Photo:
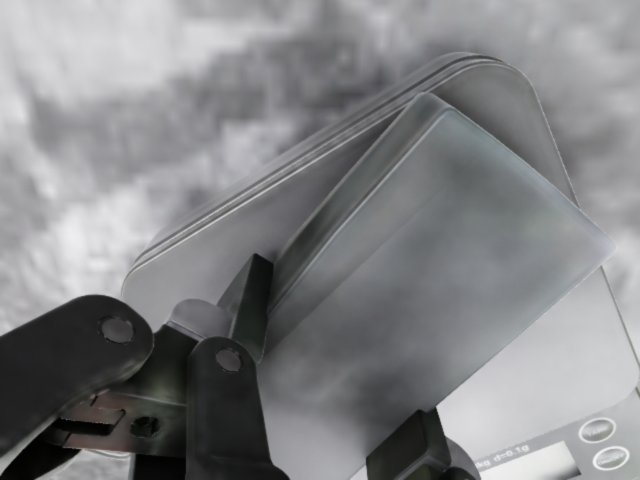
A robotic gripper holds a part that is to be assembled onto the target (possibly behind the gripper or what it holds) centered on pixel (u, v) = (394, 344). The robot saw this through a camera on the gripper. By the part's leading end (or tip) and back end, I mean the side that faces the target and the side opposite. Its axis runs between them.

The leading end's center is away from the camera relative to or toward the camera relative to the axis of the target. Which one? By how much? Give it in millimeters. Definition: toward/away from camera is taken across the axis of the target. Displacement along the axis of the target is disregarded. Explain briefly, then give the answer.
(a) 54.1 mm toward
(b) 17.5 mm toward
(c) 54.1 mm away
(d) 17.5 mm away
Leading end at x=330, y=309, target at x=394, y=344
Gap along the axis ≈ 1.4 mm
Pushed straight on, it lands at x=330, y=306
Its miss has a component of 46.6 px toward the camera
Scale that way ≈ 2.66 px/mm
Offset = 46.6 / 2.66 = 17.5 mm
=> b
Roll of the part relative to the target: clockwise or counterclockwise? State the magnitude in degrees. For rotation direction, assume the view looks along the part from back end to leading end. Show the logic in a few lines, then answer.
Across its leading end, its midline runs from x=263, y=266 to x=391, y=348
Matched to the target, that would run from x=285, y=247 to x=370, y=363
So it's rolled about 21° counterclockwise
=> counterclockwise, 21°
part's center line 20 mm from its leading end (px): x=333, y=354
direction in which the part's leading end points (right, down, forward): [-0.01, -0.43, 0.90]
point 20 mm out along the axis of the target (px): x=406, y=393
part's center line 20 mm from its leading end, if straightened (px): x=332, y=355
